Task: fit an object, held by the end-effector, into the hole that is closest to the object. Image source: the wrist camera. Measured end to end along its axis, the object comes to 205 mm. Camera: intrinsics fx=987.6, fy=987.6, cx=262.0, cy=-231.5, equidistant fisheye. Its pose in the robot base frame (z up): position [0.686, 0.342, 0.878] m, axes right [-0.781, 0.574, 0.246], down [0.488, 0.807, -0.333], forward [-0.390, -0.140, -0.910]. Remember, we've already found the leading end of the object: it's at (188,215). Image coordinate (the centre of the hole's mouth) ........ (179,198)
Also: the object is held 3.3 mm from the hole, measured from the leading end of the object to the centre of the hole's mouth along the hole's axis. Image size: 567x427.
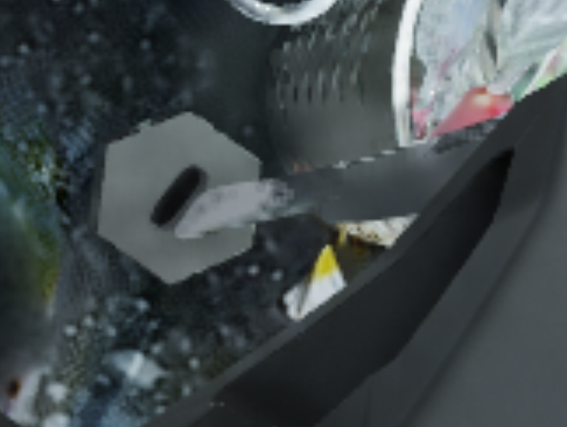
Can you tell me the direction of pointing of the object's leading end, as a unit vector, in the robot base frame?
[0.16, 0.06, -0.99]
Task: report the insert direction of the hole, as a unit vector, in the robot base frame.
[0.00, 0.00, -1.00]
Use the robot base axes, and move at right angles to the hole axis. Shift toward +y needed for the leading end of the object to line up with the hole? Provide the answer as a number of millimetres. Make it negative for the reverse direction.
-6
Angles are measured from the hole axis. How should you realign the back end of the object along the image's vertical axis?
Tilt it down
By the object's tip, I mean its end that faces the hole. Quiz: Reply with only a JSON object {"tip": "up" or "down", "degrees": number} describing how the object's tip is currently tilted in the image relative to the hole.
{"tip": "down", "degrees": 8}
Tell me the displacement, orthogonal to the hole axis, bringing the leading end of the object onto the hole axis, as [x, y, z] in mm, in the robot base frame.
[-1.3, -5.5, 0.0]
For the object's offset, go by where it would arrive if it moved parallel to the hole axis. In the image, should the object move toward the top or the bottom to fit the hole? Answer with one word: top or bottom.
top
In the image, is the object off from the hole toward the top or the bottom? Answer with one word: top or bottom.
bottom
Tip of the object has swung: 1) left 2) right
1
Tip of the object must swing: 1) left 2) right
2
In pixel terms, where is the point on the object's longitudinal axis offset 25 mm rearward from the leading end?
(211,211)
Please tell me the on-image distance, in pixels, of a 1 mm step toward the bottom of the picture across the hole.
3.1
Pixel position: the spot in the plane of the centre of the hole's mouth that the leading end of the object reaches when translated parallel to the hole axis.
(186,214)
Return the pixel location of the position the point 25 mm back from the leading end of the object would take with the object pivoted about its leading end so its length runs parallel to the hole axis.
(204,224)
